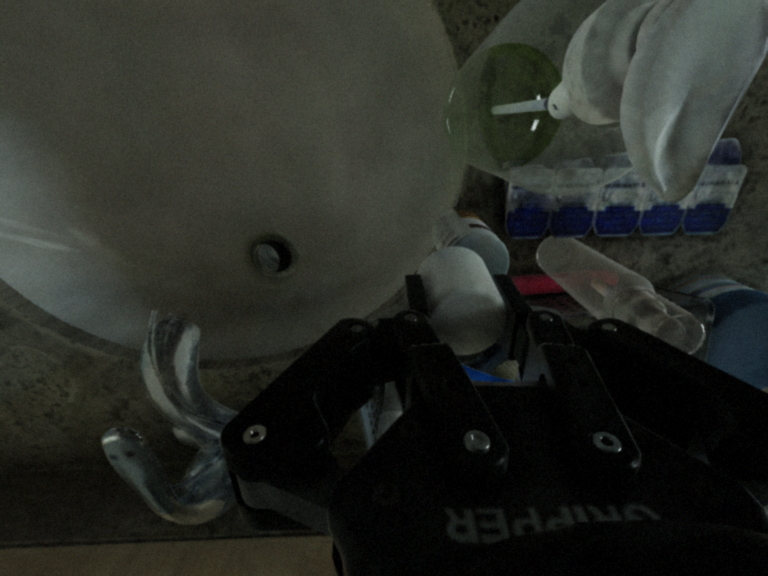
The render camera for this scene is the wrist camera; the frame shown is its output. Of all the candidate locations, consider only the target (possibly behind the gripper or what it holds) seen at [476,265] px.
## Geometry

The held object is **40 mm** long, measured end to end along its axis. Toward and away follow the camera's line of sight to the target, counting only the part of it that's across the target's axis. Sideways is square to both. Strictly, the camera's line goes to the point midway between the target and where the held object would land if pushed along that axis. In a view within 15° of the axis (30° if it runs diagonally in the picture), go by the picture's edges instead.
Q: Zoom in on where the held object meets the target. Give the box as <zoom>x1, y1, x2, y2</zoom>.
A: <zoom>340, 120, 570, 350</zoom>
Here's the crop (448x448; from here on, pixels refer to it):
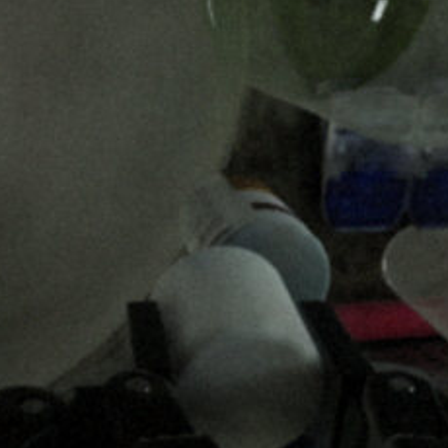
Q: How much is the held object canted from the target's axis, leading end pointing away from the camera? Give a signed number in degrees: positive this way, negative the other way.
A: -6
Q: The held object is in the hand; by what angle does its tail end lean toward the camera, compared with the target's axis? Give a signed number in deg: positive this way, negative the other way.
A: -6
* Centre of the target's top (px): (265, 282)
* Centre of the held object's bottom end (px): (216, 308)
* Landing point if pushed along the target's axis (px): (209, 288)
